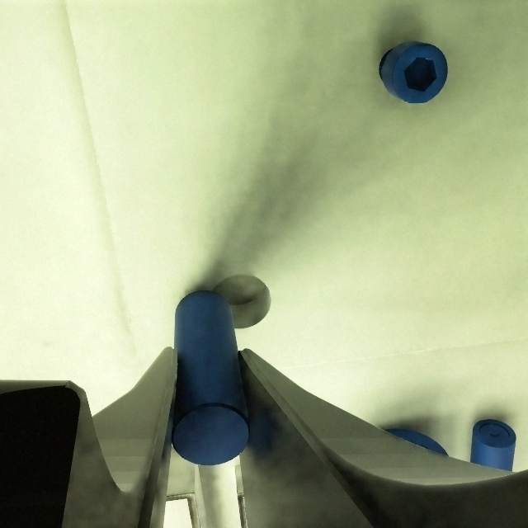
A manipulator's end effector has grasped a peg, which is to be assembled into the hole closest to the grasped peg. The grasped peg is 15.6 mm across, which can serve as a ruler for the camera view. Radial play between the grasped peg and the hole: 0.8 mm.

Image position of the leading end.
[203, 314]
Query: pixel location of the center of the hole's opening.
[240, 302]
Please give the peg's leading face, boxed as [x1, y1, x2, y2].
[175, 289, 231, 338]
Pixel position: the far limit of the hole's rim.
[242, 328]
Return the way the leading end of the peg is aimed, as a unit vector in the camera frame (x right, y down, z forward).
[-0.13, -0.40, 0.91]
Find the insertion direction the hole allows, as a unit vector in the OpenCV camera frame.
[-0.11, -0.42, 0.90]
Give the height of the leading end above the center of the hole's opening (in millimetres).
1.7 mm
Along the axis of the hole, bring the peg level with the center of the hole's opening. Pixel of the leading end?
[203, 311]
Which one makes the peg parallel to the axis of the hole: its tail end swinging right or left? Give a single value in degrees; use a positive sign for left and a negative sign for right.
1
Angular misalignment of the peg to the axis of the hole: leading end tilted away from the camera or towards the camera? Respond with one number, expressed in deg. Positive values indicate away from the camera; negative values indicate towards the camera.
1
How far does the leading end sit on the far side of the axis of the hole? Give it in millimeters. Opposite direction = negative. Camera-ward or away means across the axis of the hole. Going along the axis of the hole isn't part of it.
2.0
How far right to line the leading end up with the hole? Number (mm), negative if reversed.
10.5
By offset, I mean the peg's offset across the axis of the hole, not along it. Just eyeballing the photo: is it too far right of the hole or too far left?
It's too far left.
